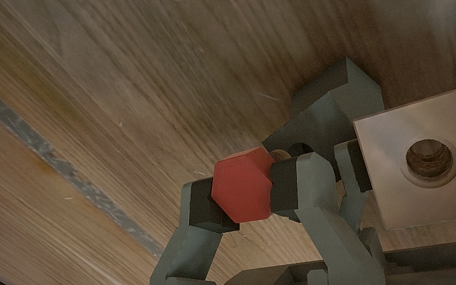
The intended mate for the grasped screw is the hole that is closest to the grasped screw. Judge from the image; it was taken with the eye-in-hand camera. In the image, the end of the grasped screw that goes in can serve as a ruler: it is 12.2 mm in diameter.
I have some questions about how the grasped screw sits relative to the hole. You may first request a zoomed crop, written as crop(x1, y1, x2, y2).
crop(210, 100, 330, 220)
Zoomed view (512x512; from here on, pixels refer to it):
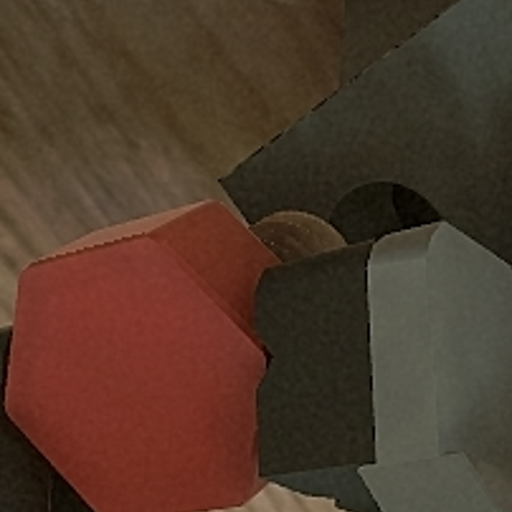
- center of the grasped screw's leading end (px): (301, 270)
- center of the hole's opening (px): (387, 243)
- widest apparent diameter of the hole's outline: 130 px
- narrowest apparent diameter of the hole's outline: 116 px
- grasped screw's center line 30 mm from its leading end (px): (149, 371)
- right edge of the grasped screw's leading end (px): (361, 280)
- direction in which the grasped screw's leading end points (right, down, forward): [0.52, -0.23, 0.82]
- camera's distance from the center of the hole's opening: 17.0 cm
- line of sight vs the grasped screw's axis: 29.1 degrees
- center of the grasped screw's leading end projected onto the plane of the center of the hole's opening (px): (356, 230)
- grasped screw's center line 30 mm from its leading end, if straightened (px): (158, 374)
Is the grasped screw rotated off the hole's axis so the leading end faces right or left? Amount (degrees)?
right, 1.5 degrees
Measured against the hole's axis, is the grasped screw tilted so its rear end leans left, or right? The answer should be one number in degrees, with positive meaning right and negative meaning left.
-1.5
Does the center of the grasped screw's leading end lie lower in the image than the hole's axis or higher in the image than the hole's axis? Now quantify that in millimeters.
higher, 1.0 mm
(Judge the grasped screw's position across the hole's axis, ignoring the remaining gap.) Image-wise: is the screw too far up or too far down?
Too far up
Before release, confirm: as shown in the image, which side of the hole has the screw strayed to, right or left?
Left
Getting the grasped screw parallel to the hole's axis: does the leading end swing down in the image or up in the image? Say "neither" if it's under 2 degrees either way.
neither
